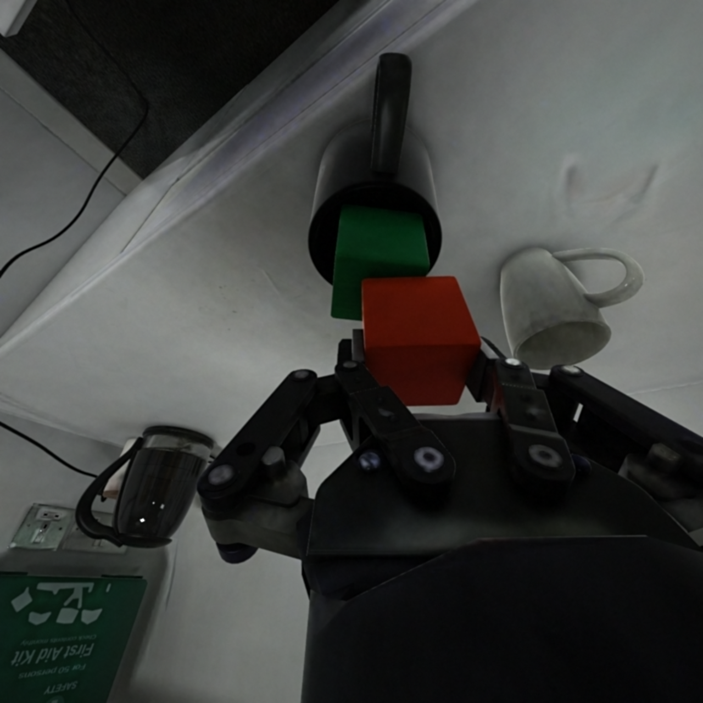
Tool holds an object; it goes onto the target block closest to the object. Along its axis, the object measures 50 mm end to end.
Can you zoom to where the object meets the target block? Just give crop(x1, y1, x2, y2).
crop(270, 170, 520, 420)
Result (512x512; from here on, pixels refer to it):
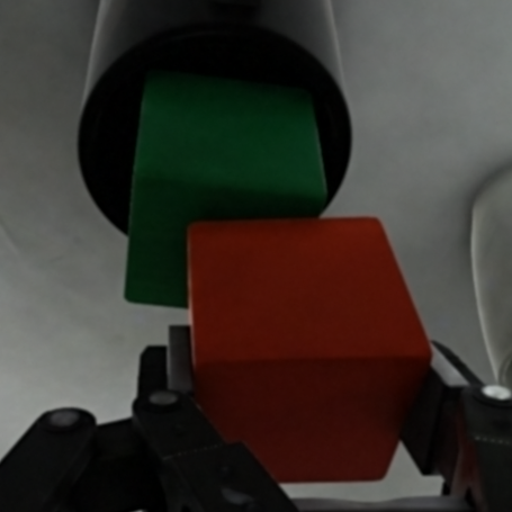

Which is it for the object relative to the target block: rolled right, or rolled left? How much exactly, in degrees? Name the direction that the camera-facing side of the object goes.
left, 9°

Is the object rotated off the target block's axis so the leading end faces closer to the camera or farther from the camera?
farther

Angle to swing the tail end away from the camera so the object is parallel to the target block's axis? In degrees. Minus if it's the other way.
+6

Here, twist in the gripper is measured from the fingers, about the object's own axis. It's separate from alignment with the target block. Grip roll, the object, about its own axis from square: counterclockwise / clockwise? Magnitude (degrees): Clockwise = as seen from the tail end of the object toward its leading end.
counterclockwise, 1°

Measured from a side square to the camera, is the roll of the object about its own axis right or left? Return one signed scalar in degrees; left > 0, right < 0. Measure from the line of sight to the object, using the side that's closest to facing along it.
-13

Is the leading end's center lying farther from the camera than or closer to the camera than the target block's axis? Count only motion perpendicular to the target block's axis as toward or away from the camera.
farther

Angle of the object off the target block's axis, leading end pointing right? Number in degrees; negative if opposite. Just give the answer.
-4

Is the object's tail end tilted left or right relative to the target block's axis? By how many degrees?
right, 4°
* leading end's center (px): (275, 289)
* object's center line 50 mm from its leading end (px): (300, 430)
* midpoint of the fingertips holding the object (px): (285, 353)
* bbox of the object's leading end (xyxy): [187, 214, 380, 350]
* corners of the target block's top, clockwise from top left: (133, 172), (329, 196), (279, 321), (122, 304)
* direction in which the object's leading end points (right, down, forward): [0.00, -0.74, 0.67]
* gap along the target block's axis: 4 mm
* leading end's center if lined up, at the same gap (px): (215, 267)
